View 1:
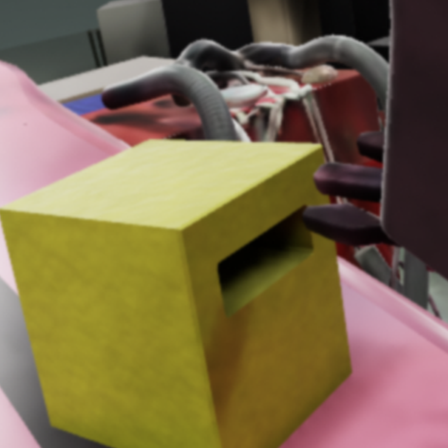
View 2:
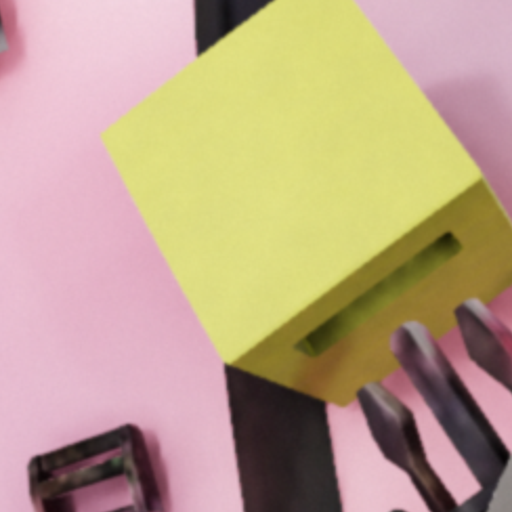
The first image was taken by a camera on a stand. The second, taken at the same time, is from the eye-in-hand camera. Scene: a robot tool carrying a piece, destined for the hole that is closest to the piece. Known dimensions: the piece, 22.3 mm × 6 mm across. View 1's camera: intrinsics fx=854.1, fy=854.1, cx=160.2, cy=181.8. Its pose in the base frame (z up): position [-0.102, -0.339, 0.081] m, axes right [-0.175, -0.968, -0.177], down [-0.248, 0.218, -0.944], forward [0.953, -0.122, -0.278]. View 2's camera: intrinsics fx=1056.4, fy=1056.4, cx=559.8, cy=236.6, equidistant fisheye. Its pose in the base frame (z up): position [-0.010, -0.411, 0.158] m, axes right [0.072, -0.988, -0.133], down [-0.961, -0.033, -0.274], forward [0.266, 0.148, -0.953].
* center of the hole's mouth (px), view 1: (268, 258)
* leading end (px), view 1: (319, 177)
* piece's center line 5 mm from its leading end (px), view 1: (351, 181)
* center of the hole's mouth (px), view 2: (379, 296)
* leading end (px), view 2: (402, 328)
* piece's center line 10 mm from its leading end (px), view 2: (449, 401)
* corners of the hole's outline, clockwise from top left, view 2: (290, 347), (449, 230), (464, 248), (314, 358)
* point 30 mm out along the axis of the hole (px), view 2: (510, 488)
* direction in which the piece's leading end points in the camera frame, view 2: [-0.56, -0.79, 0.24]
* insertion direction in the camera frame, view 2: [-0.58, -0.76, 0.30]
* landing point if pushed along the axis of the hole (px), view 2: (358, 263)
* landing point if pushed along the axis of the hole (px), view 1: (263, 174)

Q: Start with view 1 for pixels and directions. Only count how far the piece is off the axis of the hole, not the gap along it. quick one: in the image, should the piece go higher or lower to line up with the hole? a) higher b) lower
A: b

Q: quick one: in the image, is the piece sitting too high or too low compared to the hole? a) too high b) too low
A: a

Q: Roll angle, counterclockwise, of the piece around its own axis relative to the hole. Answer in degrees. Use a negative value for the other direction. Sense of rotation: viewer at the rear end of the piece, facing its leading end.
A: +20.5

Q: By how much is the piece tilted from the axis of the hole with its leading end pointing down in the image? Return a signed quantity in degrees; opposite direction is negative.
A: -4.1

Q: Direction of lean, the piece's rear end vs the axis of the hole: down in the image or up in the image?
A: down

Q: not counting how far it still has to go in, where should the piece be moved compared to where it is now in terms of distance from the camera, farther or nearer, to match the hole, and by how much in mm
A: farther, 3.6 mm

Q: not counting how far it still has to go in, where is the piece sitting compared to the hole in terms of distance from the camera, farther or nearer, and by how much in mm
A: nearer, 3.6 mm
